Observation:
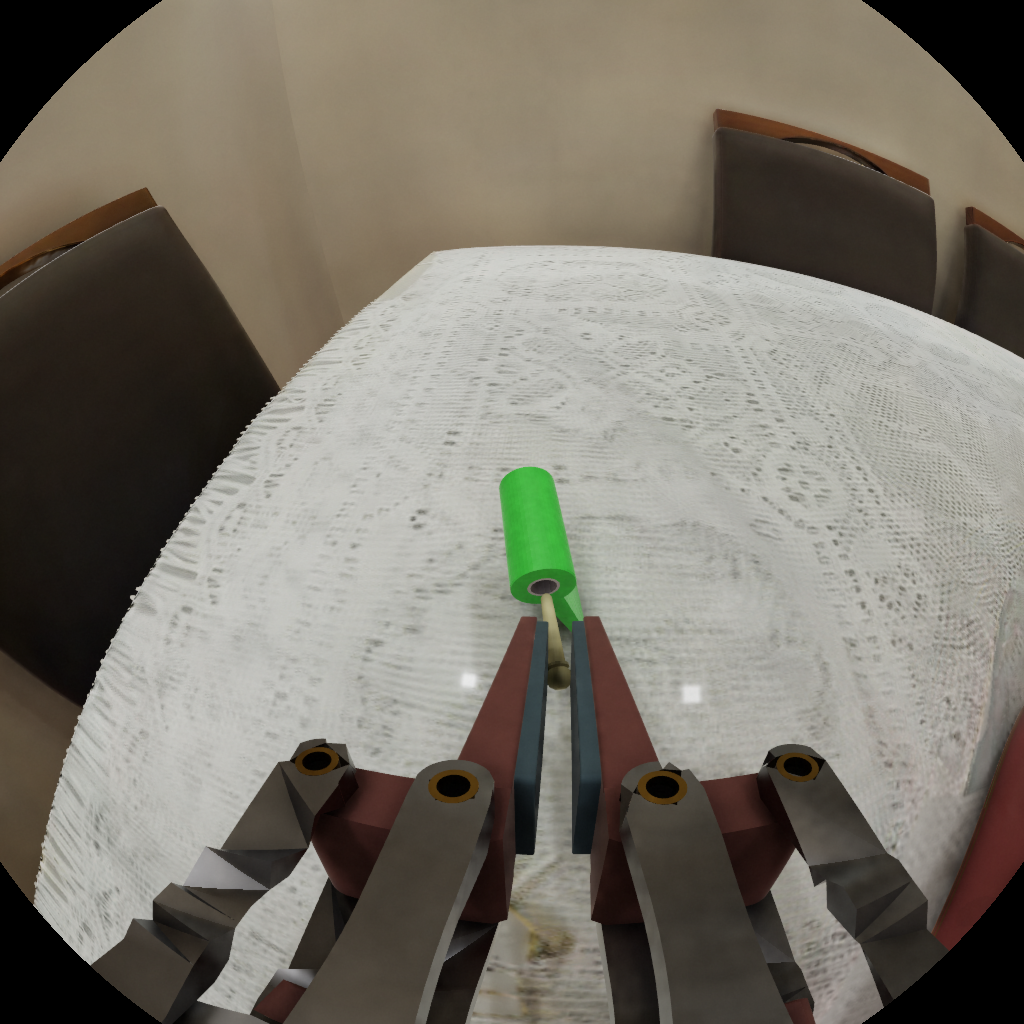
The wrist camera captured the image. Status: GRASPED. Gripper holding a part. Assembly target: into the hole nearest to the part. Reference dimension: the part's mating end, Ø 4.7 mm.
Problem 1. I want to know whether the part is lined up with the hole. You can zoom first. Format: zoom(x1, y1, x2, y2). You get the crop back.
zoom(480, 570, 600, 690)
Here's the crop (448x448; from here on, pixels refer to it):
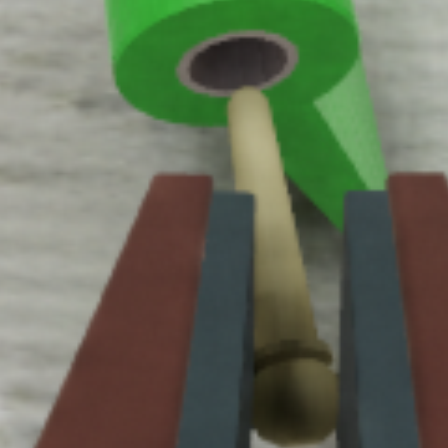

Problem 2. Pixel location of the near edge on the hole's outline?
(233, 38)

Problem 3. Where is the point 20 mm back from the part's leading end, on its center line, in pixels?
(282, 319)

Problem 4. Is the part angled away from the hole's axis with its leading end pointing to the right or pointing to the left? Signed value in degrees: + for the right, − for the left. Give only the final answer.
0

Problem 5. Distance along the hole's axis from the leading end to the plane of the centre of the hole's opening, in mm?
1.7 mm

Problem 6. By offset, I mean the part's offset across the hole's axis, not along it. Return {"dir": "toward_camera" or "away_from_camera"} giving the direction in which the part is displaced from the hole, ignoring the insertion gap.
{"dir": "away_from_camera"}

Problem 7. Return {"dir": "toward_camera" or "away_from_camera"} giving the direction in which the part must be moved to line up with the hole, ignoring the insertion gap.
{"dir": "toward_camera"}

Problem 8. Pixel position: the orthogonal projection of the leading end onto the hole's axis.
(240, 82)

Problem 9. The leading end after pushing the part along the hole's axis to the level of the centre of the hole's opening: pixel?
(243, 77)

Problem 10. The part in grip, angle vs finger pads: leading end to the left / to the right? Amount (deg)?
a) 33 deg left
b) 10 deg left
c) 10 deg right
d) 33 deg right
b

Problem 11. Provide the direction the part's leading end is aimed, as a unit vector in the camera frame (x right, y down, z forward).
[-0.10, -0.74, 0.67]

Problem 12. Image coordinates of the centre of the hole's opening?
(237, 64)

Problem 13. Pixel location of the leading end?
(245, 95)
